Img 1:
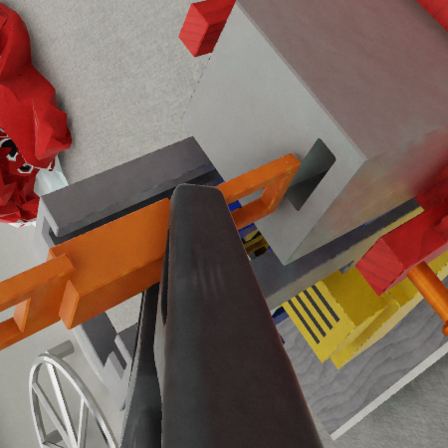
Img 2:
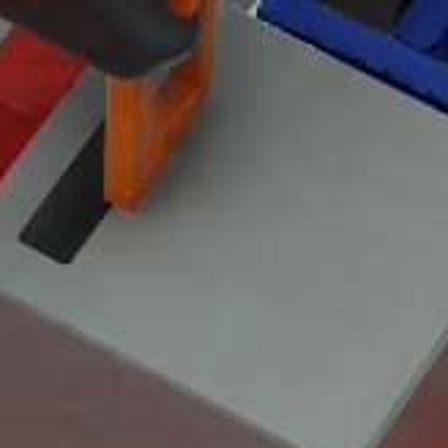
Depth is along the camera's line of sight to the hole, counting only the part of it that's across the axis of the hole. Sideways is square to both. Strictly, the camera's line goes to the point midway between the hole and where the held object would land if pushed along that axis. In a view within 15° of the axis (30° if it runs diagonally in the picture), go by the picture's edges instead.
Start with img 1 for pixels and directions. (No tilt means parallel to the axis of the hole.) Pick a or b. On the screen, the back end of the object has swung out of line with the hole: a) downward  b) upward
a

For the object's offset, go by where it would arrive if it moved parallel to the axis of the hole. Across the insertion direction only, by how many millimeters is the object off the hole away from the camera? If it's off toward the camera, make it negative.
+6.3 mm

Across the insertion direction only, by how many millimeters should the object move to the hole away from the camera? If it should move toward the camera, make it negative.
-6.3 mm

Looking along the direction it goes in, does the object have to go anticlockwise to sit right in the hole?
No

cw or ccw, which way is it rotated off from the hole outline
ccw

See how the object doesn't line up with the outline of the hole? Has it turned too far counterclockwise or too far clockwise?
counterclockwise
